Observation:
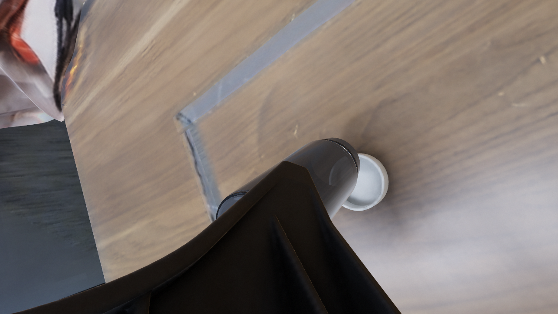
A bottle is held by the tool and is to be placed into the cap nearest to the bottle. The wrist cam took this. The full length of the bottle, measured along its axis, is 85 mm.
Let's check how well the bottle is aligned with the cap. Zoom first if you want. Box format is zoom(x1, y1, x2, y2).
zoom(280, 80, 460, 260)
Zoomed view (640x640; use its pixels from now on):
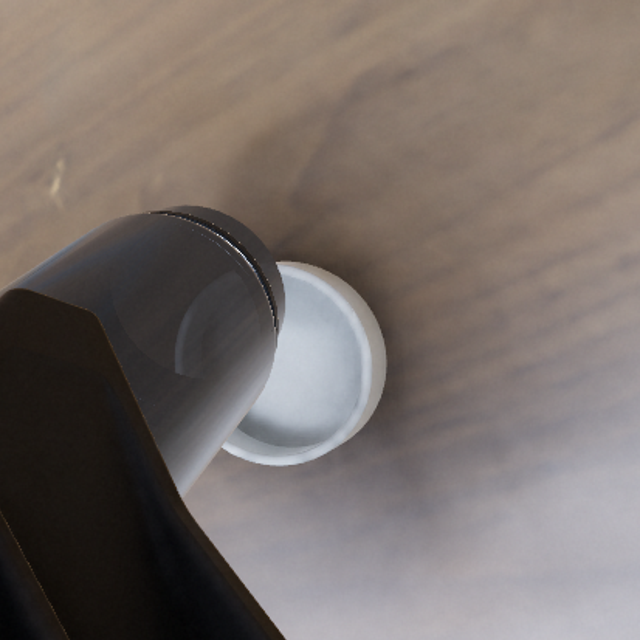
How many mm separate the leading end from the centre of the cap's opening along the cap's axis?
17.1 mm
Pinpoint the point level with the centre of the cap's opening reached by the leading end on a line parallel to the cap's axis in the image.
(232, 288)
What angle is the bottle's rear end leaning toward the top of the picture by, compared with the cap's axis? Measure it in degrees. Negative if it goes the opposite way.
-15.7
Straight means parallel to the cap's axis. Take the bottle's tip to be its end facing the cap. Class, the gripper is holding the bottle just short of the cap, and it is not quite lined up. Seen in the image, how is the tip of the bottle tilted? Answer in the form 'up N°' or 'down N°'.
up 15.7°
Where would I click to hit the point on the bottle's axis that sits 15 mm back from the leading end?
(160, 325)
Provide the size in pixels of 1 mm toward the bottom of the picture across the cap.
5.8
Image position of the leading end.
(194, 294)
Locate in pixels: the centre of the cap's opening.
(267, 364)
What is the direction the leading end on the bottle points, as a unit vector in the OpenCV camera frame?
[0.49, -0.31, 0.81]
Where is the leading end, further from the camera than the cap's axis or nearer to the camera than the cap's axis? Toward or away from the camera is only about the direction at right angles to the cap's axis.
Further
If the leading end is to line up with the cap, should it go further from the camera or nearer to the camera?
Nearer
